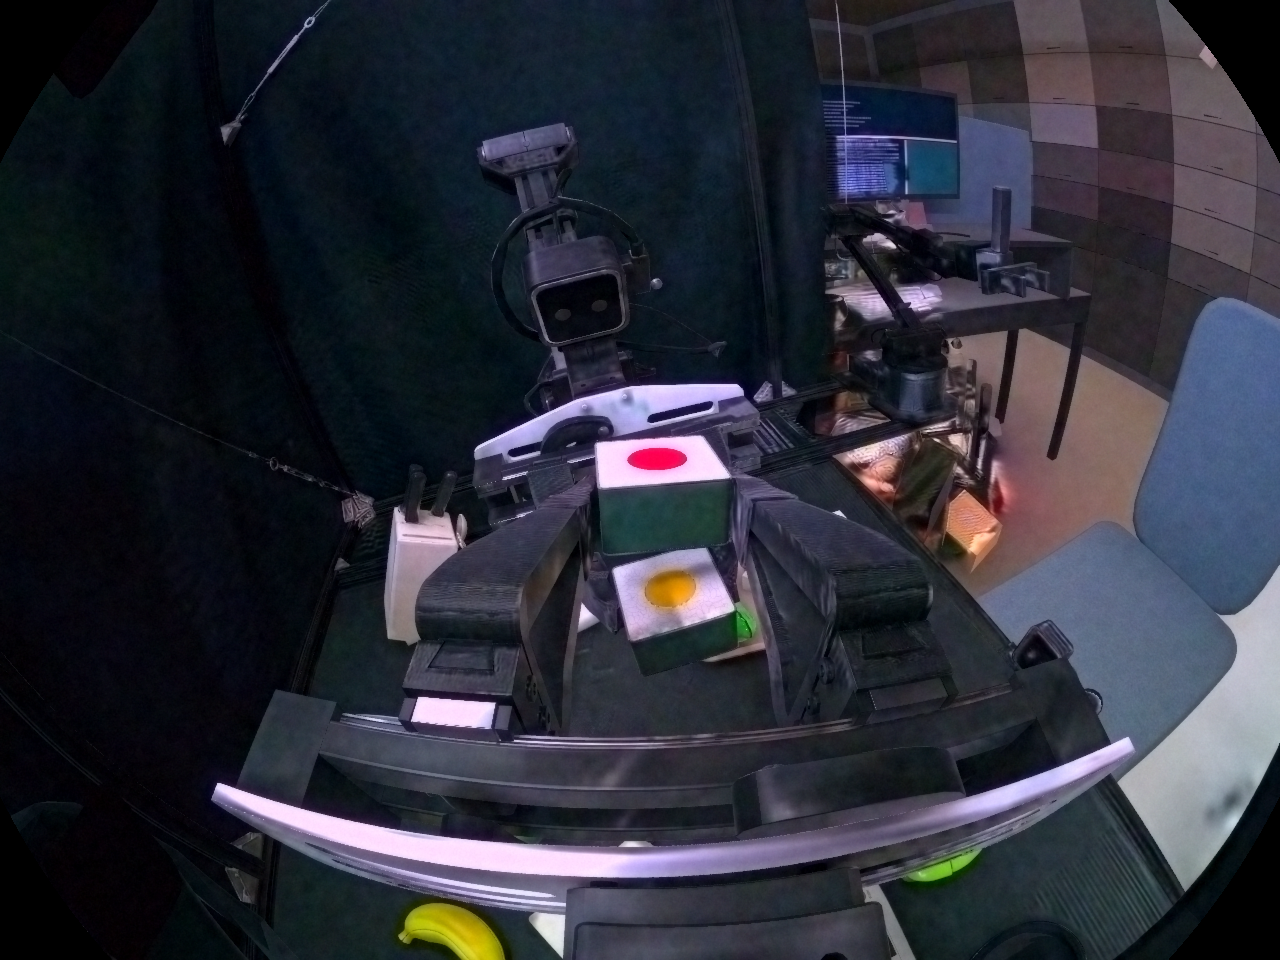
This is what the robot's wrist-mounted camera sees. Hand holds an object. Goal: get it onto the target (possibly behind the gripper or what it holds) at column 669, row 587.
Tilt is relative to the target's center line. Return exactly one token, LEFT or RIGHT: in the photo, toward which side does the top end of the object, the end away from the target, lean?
RIGHT

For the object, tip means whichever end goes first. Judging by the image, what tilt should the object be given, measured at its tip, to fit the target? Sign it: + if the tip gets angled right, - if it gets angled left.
9°

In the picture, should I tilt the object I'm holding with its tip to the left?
No

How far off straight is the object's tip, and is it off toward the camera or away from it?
9°, toward the camera

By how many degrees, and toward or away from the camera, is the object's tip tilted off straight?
9 degrees, toward the camera.

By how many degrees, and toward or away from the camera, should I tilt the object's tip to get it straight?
9 degrees, away from the camera.

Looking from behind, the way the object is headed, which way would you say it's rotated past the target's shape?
Clockwise.

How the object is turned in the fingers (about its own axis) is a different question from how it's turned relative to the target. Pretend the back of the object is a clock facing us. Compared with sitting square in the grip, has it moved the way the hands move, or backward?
It has moved backward, 7°.

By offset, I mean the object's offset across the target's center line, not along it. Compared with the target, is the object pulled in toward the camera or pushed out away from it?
Pushed out
